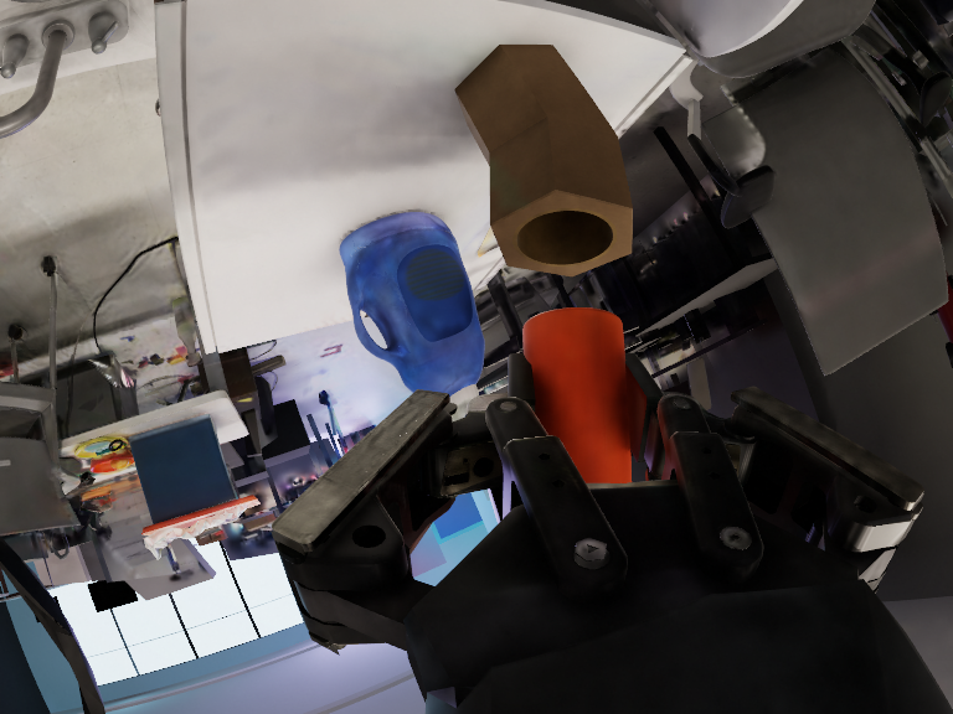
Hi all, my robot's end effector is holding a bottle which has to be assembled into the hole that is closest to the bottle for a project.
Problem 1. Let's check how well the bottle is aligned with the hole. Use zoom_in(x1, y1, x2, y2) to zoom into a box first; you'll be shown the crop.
zoom_in(390, 190, 790, 590)
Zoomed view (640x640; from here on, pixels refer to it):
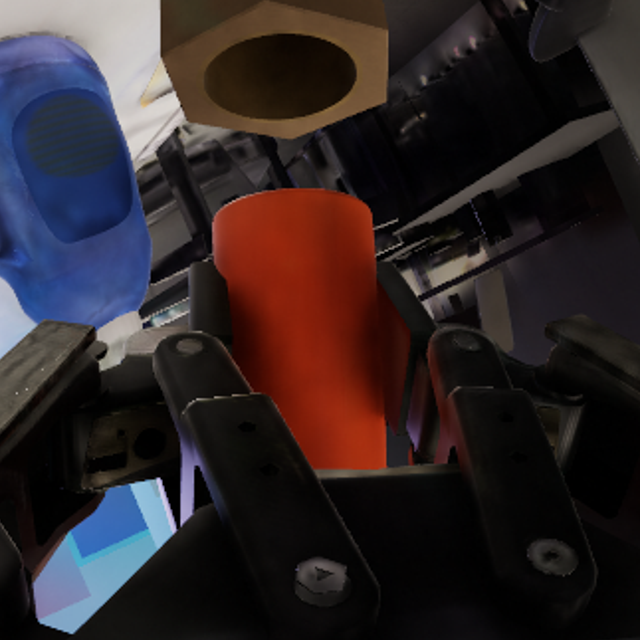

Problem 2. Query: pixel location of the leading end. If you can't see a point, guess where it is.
(292, 215)

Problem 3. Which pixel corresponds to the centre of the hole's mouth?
(280, 80)

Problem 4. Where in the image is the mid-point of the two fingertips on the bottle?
(289, 301)

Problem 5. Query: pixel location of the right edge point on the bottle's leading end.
(371, 211)

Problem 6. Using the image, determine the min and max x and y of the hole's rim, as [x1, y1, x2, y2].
[203, 33, 356, 120]

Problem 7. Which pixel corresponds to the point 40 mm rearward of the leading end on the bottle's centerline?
(299, 400)

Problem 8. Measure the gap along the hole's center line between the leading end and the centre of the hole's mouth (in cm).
3.67 cm

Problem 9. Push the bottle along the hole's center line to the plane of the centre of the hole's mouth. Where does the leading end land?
(280, 74)

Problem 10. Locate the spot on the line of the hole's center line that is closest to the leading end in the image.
(291, 219)

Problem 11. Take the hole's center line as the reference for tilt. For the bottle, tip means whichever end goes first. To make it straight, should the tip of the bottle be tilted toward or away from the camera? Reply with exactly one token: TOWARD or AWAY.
AWAY

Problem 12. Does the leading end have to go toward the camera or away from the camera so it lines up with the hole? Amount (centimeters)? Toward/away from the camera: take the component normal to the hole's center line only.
away, 0.23 cm

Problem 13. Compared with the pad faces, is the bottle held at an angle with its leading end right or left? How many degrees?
0 degrees
